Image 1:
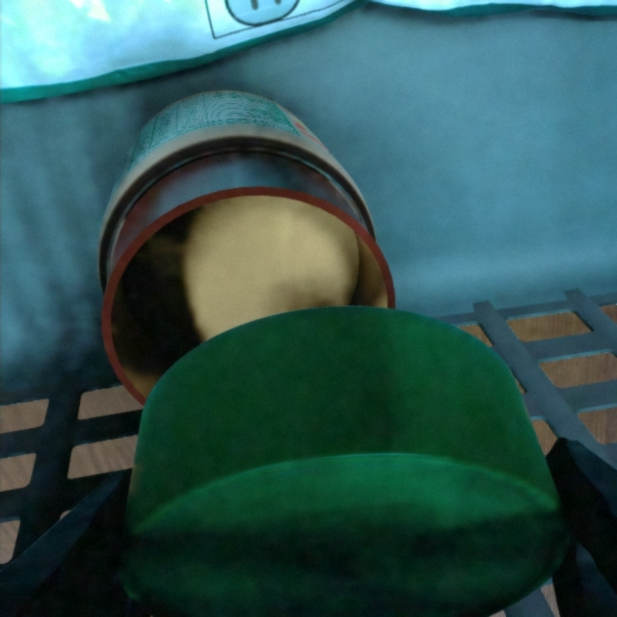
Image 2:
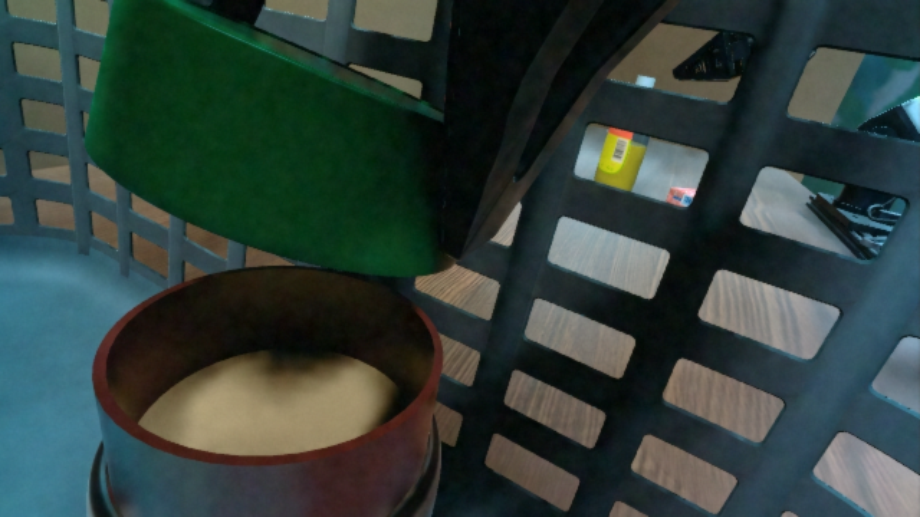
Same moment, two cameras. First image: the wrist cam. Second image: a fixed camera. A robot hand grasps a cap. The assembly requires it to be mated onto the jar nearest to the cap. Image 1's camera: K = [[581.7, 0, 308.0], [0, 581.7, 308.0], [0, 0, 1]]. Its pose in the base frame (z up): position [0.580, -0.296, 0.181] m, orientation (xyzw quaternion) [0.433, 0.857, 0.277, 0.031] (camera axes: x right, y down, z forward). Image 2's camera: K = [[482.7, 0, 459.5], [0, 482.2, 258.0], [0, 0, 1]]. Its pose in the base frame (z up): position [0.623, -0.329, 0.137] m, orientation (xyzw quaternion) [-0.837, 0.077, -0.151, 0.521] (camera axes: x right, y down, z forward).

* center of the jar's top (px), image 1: (255, 327)
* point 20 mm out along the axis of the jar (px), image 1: (268, 388)
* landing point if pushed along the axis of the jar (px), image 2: (295, 296)
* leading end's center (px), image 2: (300, 190)
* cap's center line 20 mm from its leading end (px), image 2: (333, 89)

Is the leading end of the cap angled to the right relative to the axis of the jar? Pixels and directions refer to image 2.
no
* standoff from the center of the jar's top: 24.1 mm

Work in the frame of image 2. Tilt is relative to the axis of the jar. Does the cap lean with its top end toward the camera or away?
away

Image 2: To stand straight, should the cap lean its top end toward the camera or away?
toward
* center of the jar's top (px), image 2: (288, 337)

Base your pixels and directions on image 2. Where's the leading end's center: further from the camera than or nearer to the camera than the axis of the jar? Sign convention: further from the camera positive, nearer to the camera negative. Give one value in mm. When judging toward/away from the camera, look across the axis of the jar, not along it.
14.9

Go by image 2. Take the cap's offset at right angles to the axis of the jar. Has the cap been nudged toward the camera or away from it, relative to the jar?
Away from it
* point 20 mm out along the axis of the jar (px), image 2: (291, 240)
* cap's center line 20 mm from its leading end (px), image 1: (342, 552)
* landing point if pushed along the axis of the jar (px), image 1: (307, 363)
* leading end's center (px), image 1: (331, 441)

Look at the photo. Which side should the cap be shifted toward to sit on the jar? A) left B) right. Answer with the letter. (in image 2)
A

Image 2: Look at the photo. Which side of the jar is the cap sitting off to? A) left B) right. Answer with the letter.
B

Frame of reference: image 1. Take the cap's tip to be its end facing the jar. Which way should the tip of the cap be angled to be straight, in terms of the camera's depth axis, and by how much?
Away from the camera, 11°

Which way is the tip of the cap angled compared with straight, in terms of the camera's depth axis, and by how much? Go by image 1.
Toward the camera, 11°
